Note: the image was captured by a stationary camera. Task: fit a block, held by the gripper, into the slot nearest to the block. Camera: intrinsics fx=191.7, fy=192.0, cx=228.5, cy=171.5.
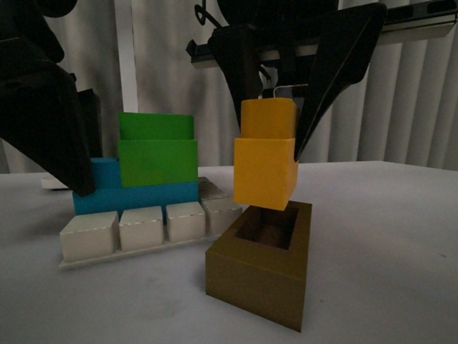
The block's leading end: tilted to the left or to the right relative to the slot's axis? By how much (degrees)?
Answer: 0°
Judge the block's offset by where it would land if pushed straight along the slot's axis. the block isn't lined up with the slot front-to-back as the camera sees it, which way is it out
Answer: back, away from the camera
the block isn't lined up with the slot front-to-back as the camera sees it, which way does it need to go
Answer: forward, toward the camera
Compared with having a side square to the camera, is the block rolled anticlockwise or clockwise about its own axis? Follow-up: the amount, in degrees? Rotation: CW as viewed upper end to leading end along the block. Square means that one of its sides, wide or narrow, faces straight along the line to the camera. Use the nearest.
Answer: Clockwise, 12°
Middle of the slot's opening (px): [271, 220]
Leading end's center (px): [269, 191]
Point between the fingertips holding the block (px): [270, 157]
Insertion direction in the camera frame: [-0.01, 0.98, 0.20]
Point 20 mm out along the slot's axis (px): [272, 192]
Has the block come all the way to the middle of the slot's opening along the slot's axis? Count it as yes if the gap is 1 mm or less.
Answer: No
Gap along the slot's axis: 1.93 cm
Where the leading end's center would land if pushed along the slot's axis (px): [268, 217]
